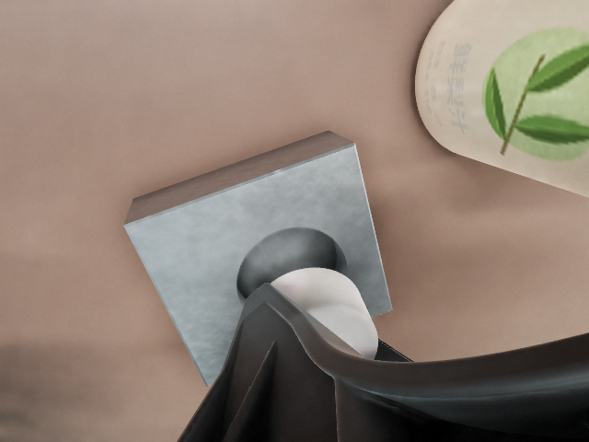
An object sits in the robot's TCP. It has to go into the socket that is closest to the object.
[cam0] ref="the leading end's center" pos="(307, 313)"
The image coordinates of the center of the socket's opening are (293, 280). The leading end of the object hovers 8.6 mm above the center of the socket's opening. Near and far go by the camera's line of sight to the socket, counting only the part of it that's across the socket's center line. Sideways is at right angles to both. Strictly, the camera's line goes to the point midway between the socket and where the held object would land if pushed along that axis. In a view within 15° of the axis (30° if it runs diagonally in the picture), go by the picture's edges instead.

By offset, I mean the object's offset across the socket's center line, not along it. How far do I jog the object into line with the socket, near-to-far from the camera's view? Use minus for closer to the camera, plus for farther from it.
-9 mm
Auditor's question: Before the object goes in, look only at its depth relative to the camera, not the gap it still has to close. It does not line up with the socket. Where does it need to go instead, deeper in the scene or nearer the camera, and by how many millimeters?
Nearer the camera, 9 mm
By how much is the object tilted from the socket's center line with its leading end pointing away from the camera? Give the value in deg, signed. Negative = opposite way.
-4.4
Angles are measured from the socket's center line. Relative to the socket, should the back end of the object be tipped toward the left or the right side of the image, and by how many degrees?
Toward the right side, 6.9 degrees
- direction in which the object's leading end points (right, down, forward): [-0.16, -0.46, 0.87]
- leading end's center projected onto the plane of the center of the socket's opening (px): (301, 300)
